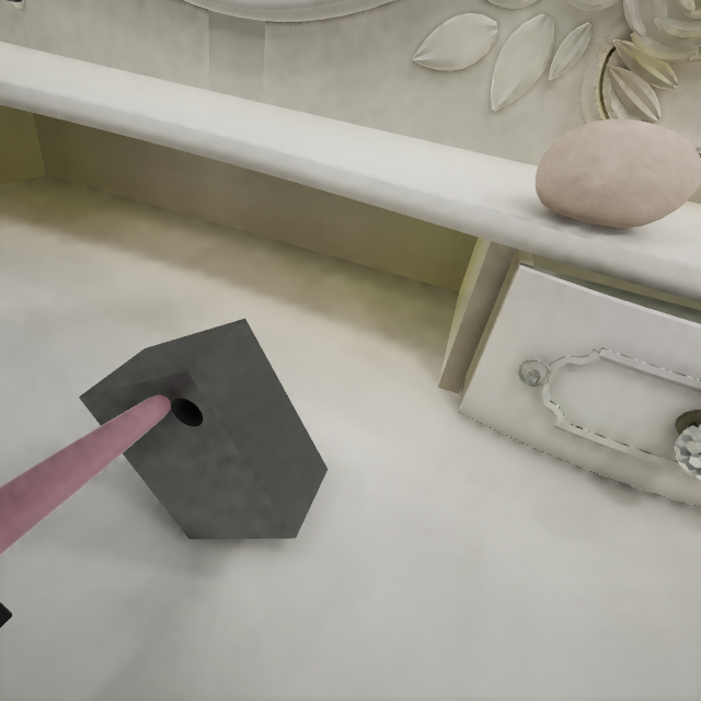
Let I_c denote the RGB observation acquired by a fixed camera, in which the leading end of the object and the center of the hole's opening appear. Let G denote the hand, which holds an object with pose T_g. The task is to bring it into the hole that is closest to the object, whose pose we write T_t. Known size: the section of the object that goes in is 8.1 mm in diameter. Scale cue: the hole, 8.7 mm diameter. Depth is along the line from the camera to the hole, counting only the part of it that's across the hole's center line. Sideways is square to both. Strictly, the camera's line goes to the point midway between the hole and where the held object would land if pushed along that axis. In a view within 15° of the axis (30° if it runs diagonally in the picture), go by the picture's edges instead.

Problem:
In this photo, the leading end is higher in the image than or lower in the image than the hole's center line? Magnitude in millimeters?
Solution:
Higher, 5.5 mm
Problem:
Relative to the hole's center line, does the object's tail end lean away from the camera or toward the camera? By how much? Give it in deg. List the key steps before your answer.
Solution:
If it were straight, the object would be seen about 55° from end-on
It's seen about 63° from end-on
Its tail end leans 63 - 55 = 8° away from the camera, so its leading end points toward the camera
=> Away, 8°
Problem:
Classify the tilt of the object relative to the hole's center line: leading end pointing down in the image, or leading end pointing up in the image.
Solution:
Down
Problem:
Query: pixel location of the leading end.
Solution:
(166, 400)
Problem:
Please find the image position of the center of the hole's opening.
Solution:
(187, 412)
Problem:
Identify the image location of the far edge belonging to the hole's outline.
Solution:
(179, 420)
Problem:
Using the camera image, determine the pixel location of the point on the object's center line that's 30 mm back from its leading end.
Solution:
(42, 489)
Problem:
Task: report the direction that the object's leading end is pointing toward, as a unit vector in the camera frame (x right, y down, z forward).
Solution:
[0.47, -0.47, 0.75]
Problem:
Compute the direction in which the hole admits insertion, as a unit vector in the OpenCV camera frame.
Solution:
[0.30, -0.50, 0.81]
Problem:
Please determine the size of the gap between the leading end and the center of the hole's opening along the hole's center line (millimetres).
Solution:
1.2 mm
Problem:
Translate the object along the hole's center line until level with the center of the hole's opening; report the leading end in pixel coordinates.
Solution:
(169, 397)
